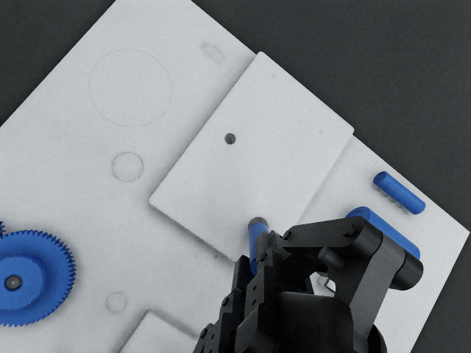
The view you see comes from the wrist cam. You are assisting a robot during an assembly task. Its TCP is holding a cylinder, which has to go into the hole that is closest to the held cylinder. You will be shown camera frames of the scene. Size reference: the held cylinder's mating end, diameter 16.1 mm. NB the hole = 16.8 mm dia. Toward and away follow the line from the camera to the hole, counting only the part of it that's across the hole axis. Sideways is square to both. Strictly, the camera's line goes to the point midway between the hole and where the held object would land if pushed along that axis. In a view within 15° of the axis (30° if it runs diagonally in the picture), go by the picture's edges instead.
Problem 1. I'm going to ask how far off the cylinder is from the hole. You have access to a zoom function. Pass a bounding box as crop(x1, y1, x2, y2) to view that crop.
crop(200, 190, 300, 290)
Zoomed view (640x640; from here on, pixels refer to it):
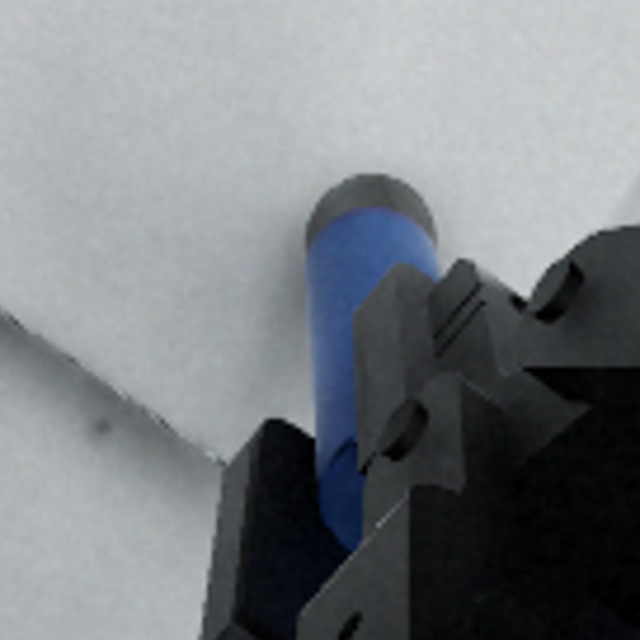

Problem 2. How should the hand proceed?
Swing the cylinder's back end 21.4 deg toward the top of the picture and 6.6 deg to the far side, pivoting on its leading end. Move the cylinder 2.8 mm toward the top of the picture and 0.8 mm to the far side. Then push it straight in.

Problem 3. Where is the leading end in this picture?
(370, 267)

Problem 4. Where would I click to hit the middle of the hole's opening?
(371, 242)

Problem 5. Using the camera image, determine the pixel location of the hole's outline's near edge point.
(309, 220)

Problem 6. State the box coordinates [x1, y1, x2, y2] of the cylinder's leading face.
[304, 205, 437, 328]

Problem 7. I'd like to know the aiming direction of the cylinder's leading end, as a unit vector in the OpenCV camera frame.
[0.00, -0.25, 0.97]

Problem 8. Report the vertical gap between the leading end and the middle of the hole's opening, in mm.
5.0 mm

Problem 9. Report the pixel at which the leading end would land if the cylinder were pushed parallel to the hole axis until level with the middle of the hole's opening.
(358, 262)
